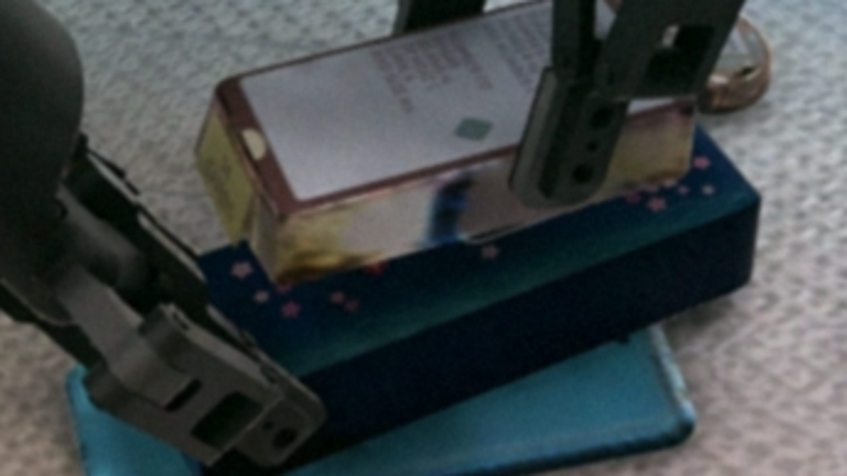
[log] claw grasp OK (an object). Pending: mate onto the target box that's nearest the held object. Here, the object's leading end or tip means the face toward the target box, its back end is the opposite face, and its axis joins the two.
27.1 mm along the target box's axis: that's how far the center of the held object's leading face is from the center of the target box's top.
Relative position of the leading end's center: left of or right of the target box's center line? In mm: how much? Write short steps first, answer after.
Leading end at (448, 164), target box at (451, 237)
Gap along the axis ≈ 27.1 mm
Pushed straight on, it lands at (447, 242)
Its miss has a component of 4.4 px left
Scale that way ≈ 3.77 px/mm
Offset = 4.4 / 3.77 = 1.2 mm
So: 1.2 mm left

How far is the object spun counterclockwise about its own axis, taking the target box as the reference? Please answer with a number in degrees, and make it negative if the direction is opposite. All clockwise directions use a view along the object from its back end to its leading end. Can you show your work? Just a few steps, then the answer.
Across its leading end, its midline runs from (231, 219) to (651, 112)
Matched to the target box, that would run from (236, 226) to (645, 105)
So it's rolled about 3° clockwise
So: -3

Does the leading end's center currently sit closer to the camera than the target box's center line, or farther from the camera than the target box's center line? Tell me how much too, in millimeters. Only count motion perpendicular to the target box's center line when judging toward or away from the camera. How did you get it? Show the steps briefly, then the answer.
Leading end at (448, 164), target box at (451, 237)
Gap along the axis ≈ 27.1 mm
Pushed straight on, it lands at (447, 242)
Its miss has a component of 5.2 px closer to the camera
Scale that way ≈ 2.51 px/mm
Offset = 5.2 / 2.51 = 2.1 mm
So: 2.1 mm closer

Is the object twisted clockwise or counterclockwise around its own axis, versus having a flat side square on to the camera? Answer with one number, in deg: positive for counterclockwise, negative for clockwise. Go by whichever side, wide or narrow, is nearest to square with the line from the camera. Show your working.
Across its leading end, its midline runs from (231, 219) to (651, 112)
Square to the camera, that would run from (215, 151) to (681, 176)
So it's rolled about 28° counterclockwise
So: 28

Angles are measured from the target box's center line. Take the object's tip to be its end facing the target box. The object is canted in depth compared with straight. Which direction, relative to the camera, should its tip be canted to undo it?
Away from the camera

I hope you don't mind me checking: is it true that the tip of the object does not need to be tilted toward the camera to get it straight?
Yes
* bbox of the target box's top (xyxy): [139, 95, 752, 401]
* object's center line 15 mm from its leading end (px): (451, 116)
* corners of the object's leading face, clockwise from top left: (185, 151), (596, 52), (708, 176), (278, 292)
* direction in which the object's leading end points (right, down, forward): [-0.06, 0.78, 0.63]
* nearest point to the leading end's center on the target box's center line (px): (453, 158)
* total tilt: 4 degrees
